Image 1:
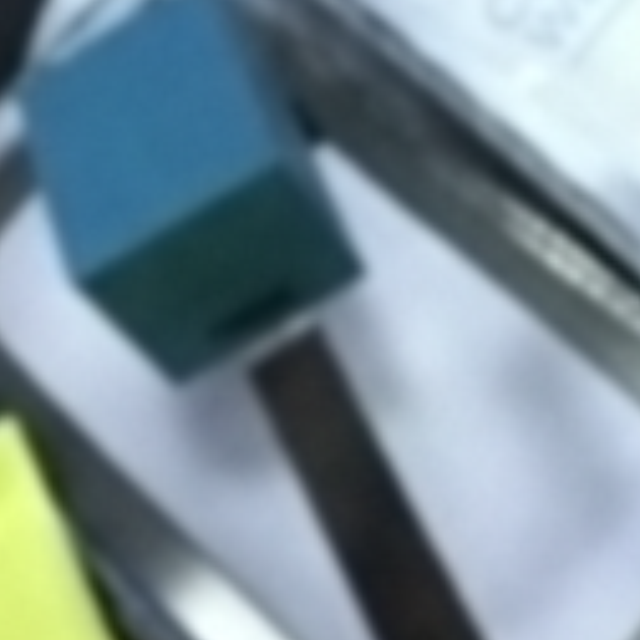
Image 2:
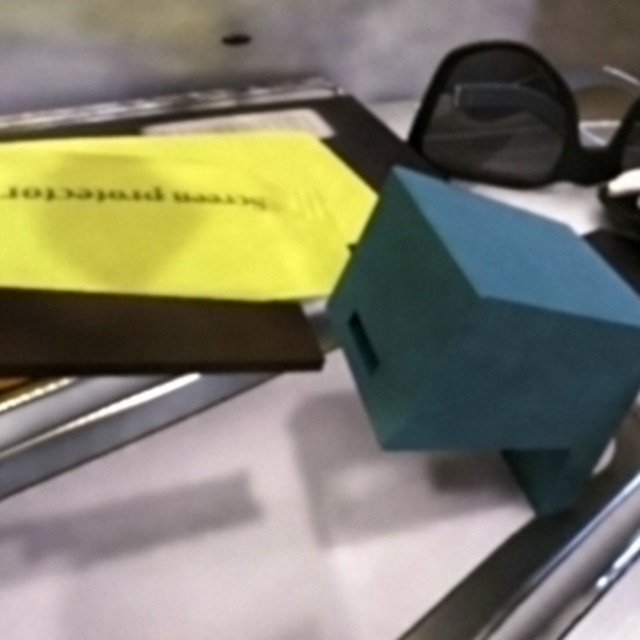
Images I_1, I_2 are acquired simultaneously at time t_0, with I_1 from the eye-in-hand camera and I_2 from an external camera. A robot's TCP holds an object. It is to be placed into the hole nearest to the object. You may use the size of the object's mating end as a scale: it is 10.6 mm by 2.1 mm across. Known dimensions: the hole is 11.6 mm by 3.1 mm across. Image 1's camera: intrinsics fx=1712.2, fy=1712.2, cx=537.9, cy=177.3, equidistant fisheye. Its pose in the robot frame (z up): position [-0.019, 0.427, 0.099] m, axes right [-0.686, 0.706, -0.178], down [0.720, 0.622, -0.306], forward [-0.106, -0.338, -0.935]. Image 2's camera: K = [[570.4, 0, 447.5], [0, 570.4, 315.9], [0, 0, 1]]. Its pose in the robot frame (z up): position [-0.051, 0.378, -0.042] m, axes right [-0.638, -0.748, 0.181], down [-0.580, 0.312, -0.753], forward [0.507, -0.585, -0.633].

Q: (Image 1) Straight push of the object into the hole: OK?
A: No. Tilt the object's tail end 3° left and 5° to the near side, pivoting on its leading end. Roll it 2° counterclockwise, as seen from its tail end. Move the object 2 mm left and 3 mm to the far side. Then slide it straight in.
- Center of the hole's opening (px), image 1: (250, 314)
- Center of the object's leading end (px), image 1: (283, 347)
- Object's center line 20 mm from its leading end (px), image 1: (347, 476)
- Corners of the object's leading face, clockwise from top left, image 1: (243, 365), (316, 321), (322, 329), (250, 372)
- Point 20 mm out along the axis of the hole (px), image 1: (298, 434)
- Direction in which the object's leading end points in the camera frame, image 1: [-0.45, -0.69, 0.57]
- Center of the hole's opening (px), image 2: (362, 342)
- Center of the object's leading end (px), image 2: (312, 336)
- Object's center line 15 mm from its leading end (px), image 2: (185, 334)
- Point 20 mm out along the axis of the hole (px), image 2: (217, 326)
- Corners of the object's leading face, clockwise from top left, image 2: (304, 302), (326, 360), (321, 372), (300, 314)
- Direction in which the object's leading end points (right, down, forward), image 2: [0.81, 0.03, 0.58]
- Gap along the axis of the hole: 9 mm
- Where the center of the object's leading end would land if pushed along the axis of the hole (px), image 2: (376, 343)
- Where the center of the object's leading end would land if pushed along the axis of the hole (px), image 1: (260, 292)
